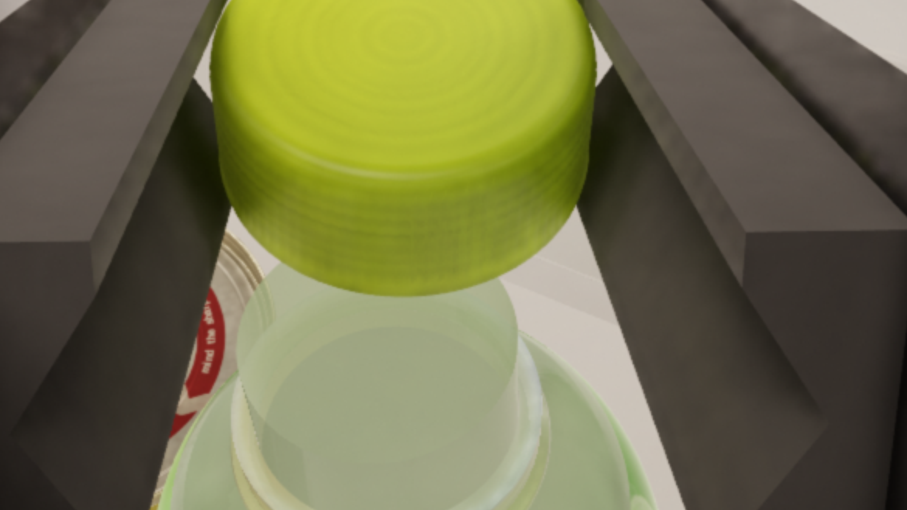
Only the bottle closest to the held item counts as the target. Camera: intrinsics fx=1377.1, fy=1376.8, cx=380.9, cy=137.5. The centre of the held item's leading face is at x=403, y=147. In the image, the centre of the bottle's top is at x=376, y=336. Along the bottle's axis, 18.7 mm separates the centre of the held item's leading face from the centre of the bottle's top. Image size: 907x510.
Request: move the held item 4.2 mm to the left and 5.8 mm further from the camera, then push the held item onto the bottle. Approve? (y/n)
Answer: No. That move goes the wrong way. Swing the held item's rear end 3 degrees to the left, pivoting on its lower end. Shift the held item 4.2 mm to the left and 5.8 mm nearer to the camera. Then guide it straight on.
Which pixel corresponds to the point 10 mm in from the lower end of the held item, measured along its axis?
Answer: x=402, y=62
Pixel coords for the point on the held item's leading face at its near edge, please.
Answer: x=423, y=297
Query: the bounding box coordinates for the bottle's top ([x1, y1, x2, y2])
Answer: [236, 226, 518, 463]
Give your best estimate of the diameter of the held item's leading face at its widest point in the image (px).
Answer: 368 px
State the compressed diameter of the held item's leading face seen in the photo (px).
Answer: 275 px
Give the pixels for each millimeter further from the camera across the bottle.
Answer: 9.3
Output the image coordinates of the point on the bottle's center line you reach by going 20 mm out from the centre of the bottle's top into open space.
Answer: x=357, y=196
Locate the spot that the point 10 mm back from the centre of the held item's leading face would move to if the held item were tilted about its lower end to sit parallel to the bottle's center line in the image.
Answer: x=395, y=62
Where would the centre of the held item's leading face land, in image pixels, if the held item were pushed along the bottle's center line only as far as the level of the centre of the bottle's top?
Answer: x=416, y=279
